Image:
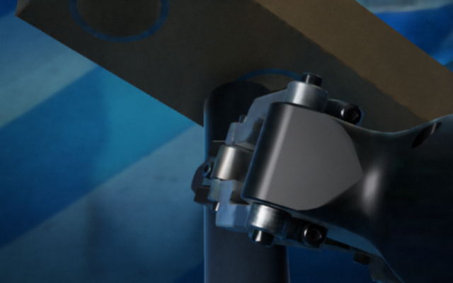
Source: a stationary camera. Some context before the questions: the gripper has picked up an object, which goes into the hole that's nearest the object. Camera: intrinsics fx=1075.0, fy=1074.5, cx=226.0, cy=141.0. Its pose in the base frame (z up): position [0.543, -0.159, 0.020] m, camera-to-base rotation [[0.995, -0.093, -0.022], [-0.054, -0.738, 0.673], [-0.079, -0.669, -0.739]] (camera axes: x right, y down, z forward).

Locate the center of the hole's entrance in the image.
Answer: [269, 101]

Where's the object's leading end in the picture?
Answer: [240, 107]

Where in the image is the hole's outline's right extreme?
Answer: [308, 100]

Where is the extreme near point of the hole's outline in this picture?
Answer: [269, 73]

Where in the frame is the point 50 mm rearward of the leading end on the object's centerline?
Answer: [244, 214]

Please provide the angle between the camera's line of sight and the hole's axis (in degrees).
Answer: 46 deg

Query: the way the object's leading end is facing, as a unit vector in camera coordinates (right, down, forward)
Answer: [-0.02, -0.74, 0.68]

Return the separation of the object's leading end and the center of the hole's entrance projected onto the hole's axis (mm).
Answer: 15.4 mm

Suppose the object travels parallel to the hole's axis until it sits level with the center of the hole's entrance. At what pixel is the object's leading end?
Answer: [240, 77]

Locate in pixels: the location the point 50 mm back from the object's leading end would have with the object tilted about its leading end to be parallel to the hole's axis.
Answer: [242, 215]

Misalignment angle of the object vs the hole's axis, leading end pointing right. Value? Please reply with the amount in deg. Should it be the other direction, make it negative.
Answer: -1

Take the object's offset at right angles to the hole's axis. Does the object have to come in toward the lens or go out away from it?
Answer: out

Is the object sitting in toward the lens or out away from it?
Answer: in

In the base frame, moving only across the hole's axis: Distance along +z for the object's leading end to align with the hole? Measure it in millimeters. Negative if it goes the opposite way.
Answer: -13.7

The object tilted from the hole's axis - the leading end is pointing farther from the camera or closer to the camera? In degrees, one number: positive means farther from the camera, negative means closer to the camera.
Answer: 0

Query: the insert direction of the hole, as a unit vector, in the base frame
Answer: [0.05, 1.00, 0.00]

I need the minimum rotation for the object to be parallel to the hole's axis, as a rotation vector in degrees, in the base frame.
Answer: [0, 0, -1]

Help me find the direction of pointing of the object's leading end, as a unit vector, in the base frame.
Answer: [0.04, 1.00, -0.01]

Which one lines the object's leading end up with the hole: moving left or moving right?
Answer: right

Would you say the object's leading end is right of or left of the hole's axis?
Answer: left
